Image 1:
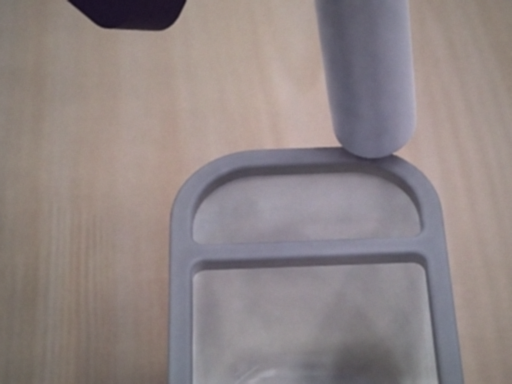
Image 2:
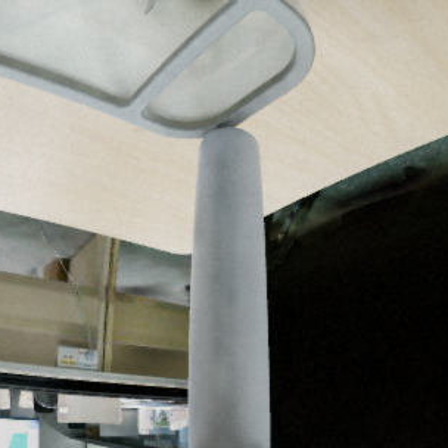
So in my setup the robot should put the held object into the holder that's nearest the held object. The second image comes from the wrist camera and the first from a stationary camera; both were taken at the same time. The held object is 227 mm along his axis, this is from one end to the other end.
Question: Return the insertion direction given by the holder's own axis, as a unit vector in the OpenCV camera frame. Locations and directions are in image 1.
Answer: [0.03, 0.63, 0.78]

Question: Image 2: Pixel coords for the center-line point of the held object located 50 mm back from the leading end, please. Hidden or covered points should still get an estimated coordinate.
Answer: [228, 250]

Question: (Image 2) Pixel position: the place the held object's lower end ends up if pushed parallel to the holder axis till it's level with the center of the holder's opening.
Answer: [229, 138]

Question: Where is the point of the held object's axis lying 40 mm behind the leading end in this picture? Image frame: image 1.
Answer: [365, 39]

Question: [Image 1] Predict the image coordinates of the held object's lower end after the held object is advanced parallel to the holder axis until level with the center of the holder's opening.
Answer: [374, 137]

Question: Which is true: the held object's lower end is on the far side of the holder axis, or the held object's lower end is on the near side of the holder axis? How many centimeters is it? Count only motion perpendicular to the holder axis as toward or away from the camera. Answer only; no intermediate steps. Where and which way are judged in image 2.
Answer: far side, 3.11 cm

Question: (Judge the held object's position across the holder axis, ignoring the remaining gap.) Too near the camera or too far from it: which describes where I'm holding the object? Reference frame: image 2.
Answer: Too far from it.

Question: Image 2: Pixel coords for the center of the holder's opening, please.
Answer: [220, 84]

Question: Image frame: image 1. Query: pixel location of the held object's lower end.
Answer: [374, 126]

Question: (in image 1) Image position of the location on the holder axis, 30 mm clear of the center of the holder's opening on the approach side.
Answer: [304, 130]

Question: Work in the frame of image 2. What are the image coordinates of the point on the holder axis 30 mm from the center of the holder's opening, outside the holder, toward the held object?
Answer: [218, 148]

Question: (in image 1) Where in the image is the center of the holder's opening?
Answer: [305, 200]

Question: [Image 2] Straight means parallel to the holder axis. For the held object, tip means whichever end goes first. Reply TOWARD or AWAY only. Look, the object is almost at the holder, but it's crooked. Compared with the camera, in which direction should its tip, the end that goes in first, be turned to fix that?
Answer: TOWARD

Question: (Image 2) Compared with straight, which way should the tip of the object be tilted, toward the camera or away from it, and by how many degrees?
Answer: Toward the camera, 7°

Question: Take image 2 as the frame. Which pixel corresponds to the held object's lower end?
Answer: [229, 147]

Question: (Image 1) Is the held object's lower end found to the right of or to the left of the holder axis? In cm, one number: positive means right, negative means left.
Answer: +1.97

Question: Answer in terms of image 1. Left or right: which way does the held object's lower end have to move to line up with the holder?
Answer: left
